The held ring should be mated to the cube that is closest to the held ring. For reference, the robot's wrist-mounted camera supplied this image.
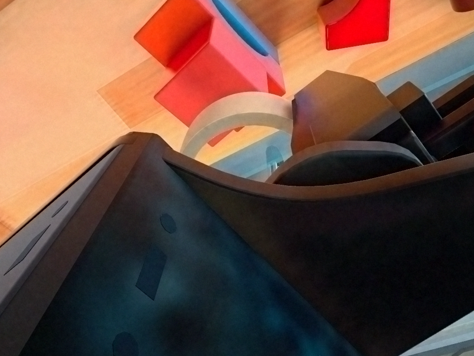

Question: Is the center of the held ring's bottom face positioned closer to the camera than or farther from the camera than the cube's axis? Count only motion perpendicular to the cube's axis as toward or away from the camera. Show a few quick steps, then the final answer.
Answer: Leading end at [252, 158], cube at [210, 99]
Gap along the axis ≈ 32.3 mm
Pushed straight on, it lands at [251, 106]
Its miss has a component of 3.8 px farther from the camera
Scale that way ≈ 2.53 px/mm
Offset = 3.8 / 2.53 = 1.5 mm
Answer: farther

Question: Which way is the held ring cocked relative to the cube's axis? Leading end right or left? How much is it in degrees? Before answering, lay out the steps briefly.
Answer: Leading end at [252, 158]
10 mm back along its center line: [253, 176]
If it were straight, that would be at [253, 180]
The difference has a component of 0.3 px left
At about 3.71 px/mm, that's 0.3 / 3.71 = 0.1 mm
Its tail end leans asin(0.1 / 10) = 1° that way, so its leading end points right
Answer: 1° right

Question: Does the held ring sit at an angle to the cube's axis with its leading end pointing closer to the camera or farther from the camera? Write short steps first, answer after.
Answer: If it were straight, the held ring would be seen about 35° from end-on
It's seen about 28° from end-on
Its tail end leans 35 - 28 = 7° closer to the camera, so its leading end points farther from the camera
Answer: farther

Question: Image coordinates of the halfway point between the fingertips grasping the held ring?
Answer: [254, 163]

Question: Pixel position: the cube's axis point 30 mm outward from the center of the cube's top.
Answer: [203, 147]
